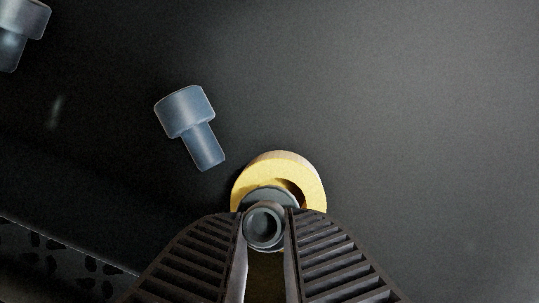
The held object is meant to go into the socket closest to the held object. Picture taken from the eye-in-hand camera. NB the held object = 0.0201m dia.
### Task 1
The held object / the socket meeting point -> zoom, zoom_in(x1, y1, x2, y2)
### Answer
zoom_in(170, 120, 350, 300)
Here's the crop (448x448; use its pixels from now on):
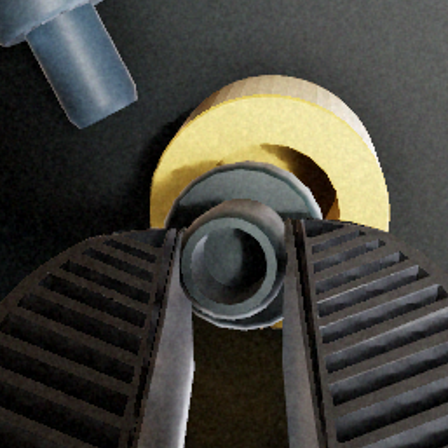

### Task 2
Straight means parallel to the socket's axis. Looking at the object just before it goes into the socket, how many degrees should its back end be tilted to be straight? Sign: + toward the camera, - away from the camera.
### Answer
-11°

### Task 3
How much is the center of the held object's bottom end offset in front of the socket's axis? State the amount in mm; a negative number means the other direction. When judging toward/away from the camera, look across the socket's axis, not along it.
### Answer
-0.5

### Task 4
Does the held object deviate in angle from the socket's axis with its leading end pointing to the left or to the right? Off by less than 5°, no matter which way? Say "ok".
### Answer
ok

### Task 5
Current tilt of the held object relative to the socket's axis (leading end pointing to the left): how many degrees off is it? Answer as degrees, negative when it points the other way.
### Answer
-3
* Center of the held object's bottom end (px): (250, 234)
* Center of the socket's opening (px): (267, 214)
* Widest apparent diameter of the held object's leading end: 150 px
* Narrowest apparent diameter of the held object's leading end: 146 px
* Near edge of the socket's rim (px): (280, 144)
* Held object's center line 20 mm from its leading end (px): (237, 252)
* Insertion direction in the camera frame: [0.06, -0.13, 0.99]
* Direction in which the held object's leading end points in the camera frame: [0.07, 0.06, 1.00]
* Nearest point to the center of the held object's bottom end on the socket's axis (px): (264, 233)
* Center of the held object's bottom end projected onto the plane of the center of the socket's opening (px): (254, 215)
